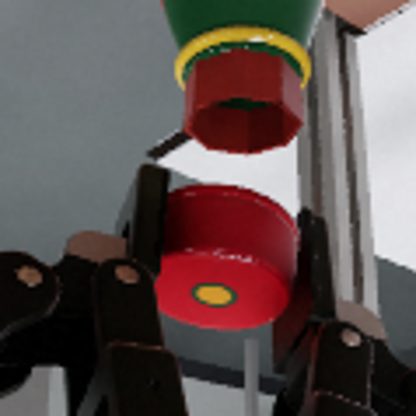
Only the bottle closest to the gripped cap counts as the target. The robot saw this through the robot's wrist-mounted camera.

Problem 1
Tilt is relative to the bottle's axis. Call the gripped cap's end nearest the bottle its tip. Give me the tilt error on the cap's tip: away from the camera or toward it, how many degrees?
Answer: Away from the camera, 10°

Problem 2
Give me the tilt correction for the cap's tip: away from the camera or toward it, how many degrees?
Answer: Toward the camera, 10°

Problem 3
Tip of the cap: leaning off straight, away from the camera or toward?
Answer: Away

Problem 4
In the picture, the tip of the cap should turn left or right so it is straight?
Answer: left

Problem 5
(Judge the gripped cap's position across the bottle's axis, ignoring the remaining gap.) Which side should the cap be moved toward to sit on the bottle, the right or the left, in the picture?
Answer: right

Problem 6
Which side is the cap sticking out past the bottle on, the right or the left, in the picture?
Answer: left
